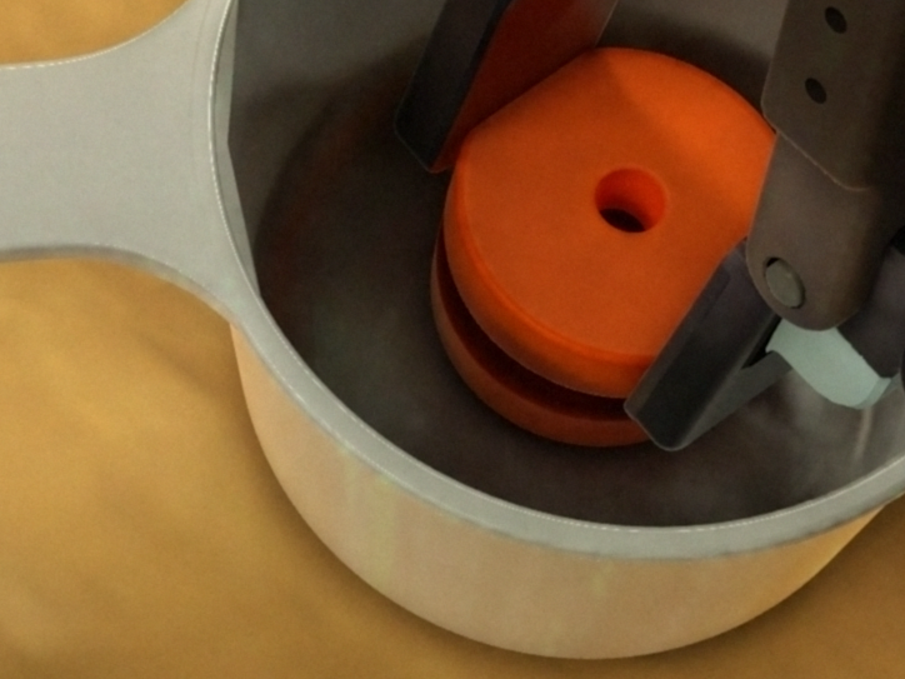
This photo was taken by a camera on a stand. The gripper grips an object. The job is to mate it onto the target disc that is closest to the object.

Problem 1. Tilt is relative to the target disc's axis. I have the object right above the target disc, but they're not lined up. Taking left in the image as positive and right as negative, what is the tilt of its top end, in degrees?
-3°
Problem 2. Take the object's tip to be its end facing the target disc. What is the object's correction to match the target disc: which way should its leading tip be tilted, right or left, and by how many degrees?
Right, 3 degrees
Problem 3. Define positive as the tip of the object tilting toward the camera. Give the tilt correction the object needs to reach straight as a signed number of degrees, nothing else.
-4
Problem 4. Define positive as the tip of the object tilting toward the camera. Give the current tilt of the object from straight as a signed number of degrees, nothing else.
4
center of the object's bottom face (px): (613, 240)
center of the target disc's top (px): (606, 258)
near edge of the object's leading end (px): (570, 393)
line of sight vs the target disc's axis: 23°
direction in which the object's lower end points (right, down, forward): [-0.13, 0.46, 0.88]
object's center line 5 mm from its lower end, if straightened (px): (619, 223)
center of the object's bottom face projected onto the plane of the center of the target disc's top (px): (608, 260)
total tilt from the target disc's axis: 5°
